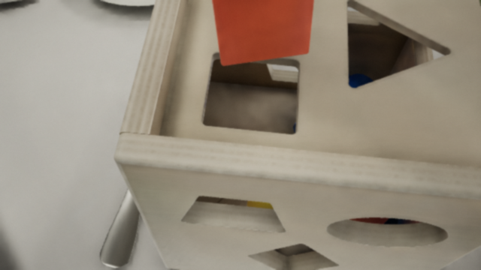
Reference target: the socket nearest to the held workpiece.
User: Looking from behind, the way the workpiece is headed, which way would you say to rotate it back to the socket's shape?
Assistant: Clockwise.
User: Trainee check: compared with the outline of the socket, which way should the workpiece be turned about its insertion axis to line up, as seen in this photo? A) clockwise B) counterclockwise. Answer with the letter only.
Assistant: A
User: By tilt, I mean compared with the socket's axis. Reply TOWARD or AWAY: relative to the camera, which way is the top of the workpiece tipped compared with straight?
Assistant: AWAY
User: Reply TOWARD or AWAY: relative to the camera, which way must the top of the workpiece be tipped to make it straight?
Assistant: TOWARD
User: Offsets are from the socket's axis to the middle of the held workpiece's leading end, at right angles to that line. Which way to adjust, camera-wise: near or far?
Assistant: Near.
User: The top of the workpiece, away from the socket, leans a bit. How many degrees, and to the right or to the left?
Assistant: 5° to the left
